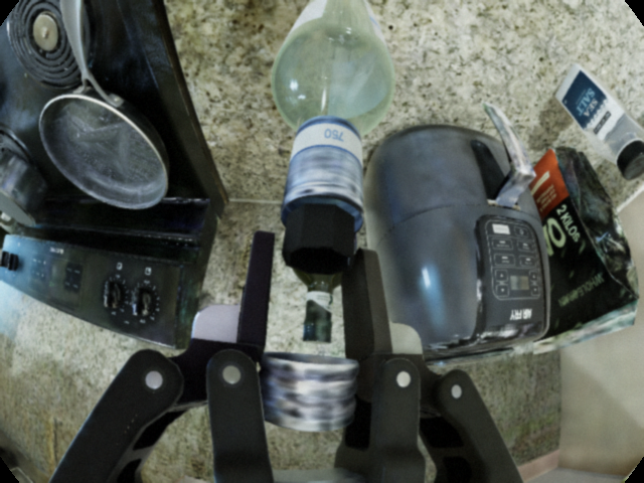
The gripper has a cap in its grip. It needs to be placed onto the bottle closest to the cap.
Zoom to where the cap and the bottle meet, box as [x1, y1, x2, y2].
[150, 200, 420, 470]
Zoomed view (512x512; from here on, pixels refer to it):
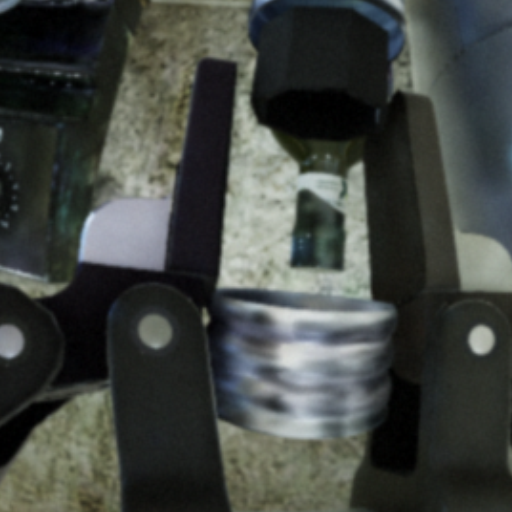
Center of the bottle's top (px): (319, 116)
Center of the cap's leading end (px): (302, 299)
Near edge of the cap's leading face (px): (301, 310)
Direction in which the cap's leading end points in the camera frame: [0.09, -0.94, 0.34]
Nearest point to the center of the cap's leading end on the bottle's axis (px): (305, 299)
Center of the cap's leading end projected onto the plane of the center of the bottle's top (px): (317, 121)
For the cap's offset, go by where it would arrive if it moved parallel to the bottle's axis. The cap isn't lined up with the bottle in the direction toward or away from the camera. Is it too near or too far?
Too far
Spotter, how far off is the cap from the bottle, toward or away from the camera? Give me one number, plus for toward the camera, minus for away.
-1.9 mm
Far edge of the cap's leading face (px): (303, 292)
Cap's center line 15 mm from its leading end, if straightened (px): (295, 392)
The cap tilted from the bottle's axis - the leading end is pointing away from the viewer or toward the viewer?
Toward
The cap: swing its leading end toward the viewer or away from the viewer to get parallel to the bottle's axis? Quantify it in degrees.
Away, 8 degrees
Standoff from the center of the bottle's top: 30.5 mm
